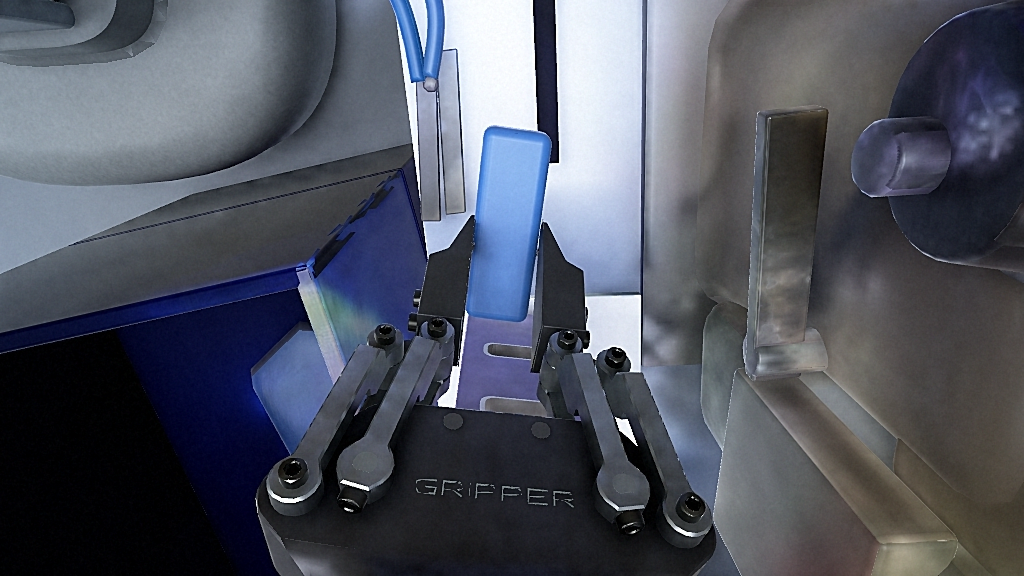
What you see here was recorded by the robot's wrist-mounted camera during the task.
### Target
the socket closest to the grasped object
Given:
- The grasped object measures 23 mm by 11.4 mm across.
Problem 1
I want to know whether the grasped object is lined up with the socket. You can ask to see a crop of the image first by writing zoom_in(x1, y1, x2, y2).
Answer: zoom_in(240, 20, 660, 440)
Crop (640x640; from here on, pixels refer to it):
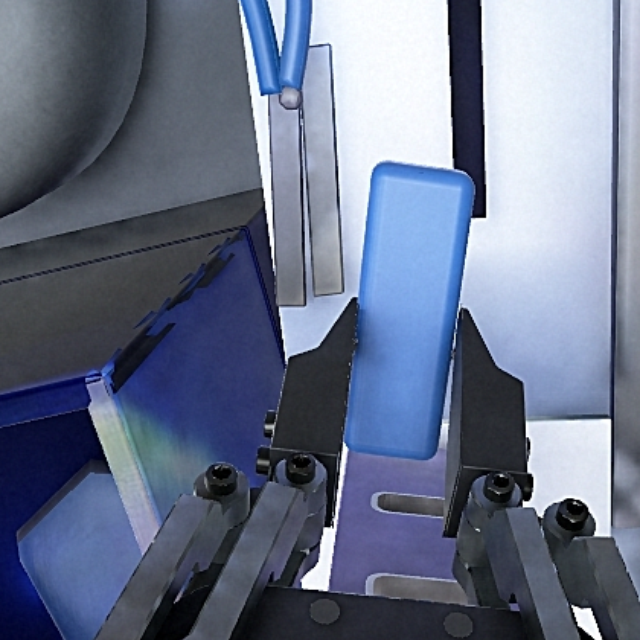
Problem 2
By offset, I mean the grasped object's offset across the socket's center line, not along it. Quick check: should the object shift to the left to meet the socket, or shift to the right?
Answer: It should shift to the right.
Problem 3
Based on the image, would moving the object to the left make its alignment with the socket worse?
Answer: Yes
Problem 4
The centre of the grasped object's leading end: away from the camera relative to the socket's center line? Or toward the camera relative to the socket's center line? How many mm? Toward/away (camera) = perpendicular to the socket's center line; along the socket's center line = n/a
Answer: away, 8.6 mm
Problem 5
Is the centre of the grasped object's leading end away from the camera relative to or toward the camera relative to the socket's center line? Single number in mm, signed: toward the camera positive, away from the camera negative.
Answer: -8.6
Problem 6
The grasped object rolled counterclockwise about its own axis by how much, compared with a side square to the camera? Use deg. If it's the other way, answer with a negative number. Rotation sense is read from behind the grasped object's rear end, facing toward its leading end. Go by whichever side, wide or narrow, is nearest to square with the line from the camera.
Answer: 3
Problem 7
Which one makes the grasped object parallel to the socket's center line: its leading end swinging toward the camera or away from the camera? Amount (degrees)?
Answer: away, 1°
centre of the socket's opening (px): (421, 591)
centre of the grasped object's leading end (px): (389, 453)
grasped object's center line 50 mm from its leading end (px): (415, 247)
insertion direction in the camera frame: [-0.12, 0.93, 0.34]
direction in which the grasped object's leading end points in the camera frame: [-0.13, 0.94, 0.33]
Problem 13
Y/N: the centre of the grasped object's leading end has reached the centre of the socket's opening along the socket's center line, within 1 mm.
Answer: no
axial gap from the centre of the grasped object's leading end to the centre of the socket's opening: 31.6 mm
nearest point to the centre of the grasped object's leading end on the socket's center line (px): (437, 474)
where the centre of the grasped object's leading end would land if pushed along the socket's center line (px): (375, 567)
